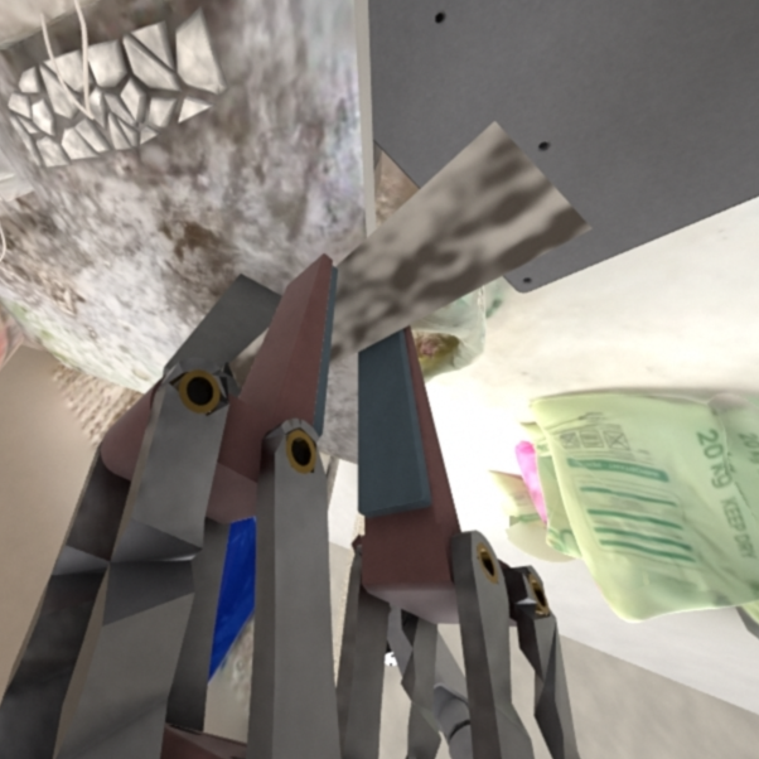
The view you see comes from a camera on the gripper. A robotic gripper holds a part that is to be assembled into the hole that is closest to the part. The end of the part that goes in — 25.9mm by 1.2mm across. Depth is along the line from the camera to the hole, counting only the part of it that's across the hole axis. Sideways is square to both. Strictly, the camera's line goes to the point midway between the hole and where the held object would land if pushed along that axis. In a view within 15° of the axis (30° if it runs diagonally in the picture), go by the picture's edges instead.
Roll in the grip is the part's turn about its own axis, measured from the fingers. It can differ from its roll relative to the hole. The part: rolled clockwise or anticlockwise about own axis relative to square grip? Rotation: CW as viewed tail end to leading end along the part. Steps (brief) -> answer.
Across its leading end, its midline runs from [234, 381] to [243, 392]
Square in the fingers, that would run from [233, 383] to [245, 390]
So it's rolled about 22° clockwise
So: Clockwise
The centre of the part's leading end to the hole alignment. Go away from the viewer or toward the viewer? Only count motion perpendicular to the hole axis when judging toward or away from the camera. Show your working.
Leading end at [239, 387], hole at [249, 380]
Gap along the axis ≈ 2.4 mm
Pushed straight in, it lands at [238, 389]
Its miss has a component of 12.8 px toward the viewer
Scale that way ≈ 1.88 px/mm
Offset = 12.8 / 1.88 = 6.8 mm
So: Away
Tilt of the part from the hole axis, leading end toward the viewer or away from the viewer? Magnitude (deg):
10° toward
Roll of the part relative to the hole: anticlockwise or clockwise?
Clockwise
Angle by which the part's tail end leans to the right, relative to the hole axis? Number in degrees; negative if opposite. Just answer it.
18
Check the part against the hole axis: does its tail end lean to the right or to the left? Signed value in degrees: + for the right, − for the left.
18
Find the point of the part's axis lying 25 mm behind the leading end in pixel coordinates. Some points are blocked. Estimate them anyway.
[269, 365]
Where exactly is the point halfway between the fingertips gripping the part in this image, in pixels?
[348, 310]
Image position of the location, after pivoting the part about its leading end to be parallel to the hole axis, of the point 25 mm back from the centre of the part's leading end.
[251, 363]
